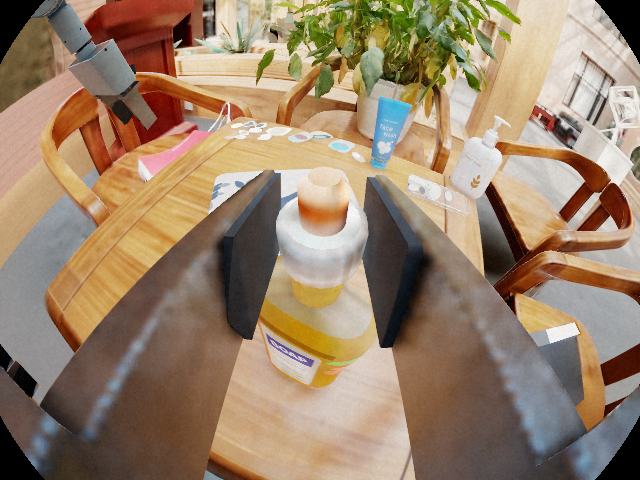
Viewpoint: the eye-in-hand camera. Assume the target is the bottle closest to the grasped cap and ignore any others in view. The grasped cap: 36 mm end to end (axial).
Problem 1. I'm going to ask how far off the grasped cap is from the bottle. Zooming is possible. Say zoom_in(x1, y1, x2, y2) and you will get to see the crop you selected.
zoom_in(240, 160, 450, 370)
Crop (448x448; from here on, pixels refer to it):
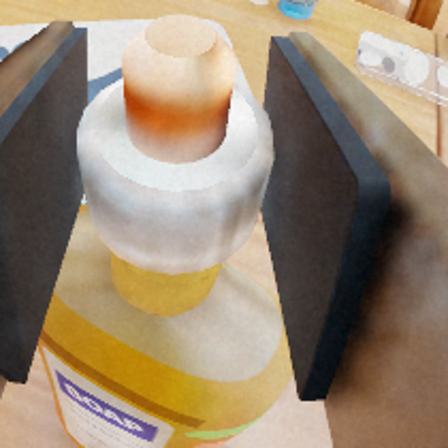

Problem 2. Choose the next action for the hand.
Tilt the grasped cap's tail end 4° right and 3° away from the camera, pivoting on its lower end. Shift the grasped cap 5.3 mm away from the camera. Then push it straight on.

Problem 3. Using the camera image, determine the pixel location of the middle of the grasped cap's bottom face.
[173, 197]

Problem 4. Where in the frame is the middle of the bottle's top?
[170, 232]

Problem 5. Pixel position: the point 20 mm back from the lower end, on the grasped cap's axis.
[176, 120]

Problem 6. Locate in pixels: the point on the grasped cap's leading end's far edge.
[184, 133]

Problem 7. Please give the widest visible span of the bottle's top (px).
117

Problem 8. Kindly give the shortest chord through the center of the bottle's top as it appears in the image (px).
97

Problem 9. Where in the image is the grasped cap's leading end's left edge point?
[89, 185]

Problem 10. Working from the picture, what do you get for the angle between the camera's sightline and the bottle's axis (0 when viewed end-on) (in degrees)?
34

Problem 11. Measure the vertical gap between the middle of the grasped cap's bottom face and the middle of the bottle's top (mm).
19.4

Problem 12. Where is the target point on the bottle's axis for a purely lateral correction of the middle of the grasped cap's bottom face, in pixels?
[180, 175]

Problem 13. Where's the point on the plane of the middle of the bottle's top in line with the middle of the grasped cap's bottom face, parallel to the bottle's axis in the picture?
[163, 253]

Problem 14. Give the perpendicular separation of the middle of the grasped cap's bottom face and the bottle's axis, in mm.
5.3
